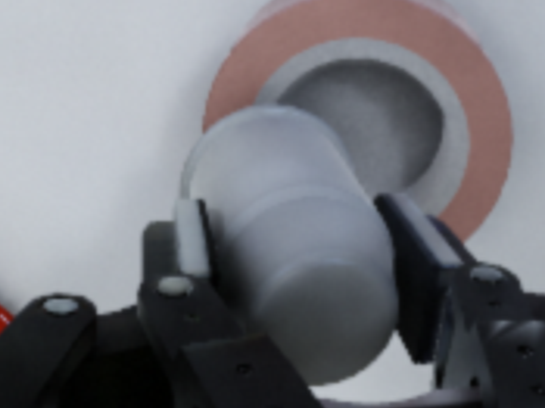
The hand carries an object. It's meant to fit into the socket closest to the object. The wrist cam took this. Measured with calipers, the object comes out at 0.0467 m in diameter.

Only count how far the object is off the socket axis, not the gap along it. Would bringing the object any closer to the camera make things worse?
No
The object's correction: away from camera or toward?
Toward the camera.
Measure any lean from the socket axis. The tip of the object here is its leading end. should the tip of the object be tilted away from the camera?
no
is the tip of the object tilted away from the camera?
yes
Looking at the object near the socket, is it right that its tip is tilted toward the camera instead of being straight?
No
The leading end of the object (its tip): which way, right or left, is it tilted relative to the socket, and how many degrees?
Left, 15°
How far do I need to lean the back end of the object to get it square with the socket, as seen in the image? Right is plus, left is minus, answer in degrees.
-15°
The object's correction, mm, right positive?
22.0 mm
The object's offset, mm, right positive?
-22.0 mm
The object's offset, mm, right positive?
-22.0 mm
